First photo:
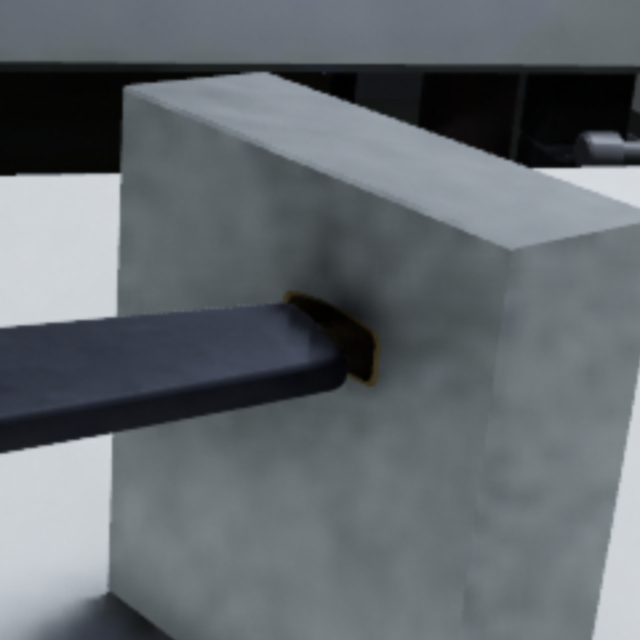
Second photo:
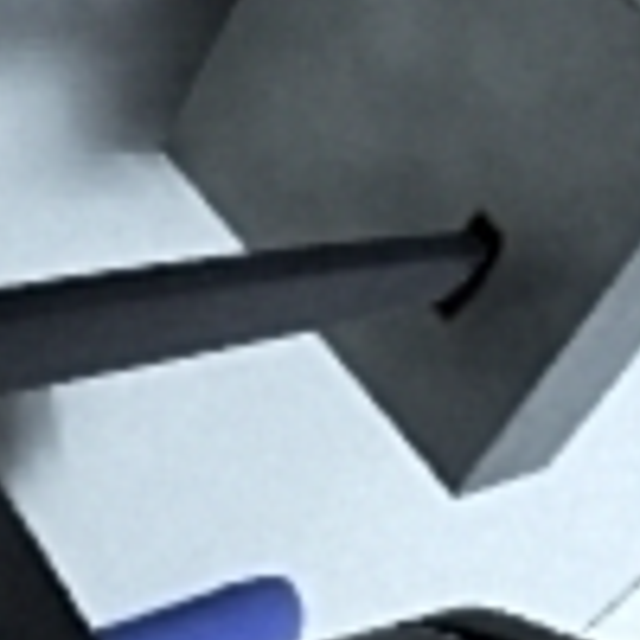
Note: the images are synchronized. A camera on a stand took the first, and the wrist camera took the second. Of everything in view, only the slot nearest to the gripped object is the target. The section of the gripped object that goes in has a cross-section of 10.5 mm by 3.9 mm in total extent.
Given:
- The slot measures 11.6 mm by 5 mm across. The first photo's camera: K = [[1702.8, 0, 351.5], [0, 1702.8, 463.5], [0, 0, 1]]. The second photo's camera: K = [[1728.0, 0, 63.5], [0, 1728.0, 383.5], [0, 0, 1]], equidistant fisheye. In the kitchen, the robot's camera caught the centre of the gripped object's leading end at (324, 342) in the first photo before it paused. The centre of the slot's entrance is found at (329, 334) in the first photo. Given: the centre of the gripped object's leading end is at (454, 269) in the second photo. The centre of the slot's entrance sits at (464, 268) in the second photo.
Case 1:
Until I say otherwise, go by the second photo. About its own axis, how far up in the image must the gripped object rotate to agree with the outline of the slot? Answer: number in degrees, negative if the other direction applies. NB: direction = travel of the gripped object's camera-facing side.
14
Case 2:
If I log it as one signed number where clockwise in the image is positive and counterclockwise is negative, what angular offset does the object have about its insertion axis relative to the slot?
14°
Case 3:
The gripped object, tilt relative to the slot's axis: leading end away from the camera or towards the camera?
away
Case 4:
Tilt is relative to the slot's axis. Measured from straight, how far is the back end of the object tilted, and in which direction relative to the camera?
5°, toward the camera
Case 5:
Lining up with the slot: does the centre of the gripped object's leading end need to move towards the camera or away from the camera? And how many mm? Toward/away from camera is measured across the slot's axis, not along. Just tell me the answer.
towards, 0.6 mm
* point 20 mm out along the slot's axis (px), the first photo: (136, 378)
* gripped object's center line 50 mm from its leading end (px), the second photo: (104, 329)
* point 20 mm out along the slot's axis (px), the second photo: (332, 292)
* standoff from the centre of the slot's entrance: 0.9 mm
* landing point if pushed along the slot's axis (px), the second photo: (460, 268)
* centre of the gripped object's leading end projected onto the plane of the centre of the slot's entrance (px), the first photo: (331, 340)
